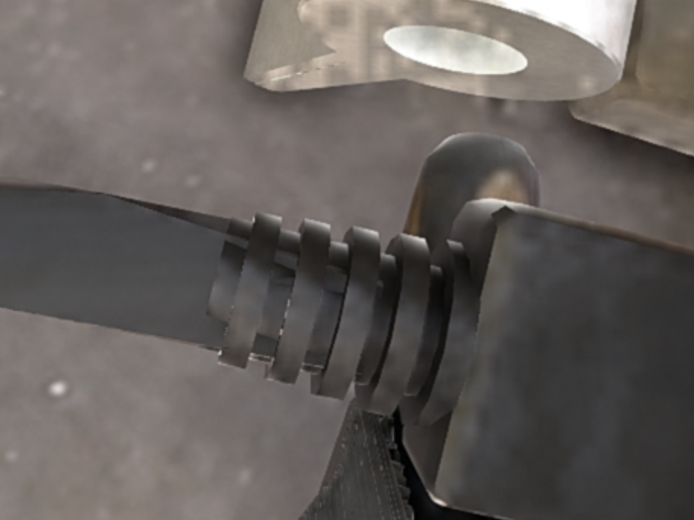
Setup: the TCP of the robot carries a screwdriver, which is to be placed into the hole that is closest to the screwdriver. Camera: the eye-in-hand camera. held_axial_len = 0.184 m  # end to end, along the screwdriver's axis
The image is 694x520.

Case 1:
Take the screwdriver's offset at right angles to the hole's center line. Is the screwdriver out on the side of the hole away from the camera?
Yes
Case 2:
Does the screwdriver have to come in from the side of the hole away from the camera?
Yes
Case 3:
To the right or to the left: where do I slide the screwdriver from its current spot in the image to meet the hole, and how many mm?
To the left, 9.1 mm
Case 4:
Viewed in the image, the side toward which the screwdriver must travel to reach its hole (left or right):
Left
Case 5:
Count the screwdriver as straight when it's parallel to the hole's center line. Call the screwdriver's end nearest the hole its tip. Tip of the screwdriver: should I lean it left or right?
Right.
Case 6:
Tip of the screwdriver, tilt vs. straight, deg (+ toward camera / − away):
-14°
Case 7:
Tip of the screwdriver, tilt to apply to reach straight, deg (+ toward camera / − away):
14°
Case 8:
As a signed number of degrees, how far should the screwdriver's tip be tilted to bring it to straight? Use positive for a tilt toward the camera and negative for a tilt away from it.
+14°
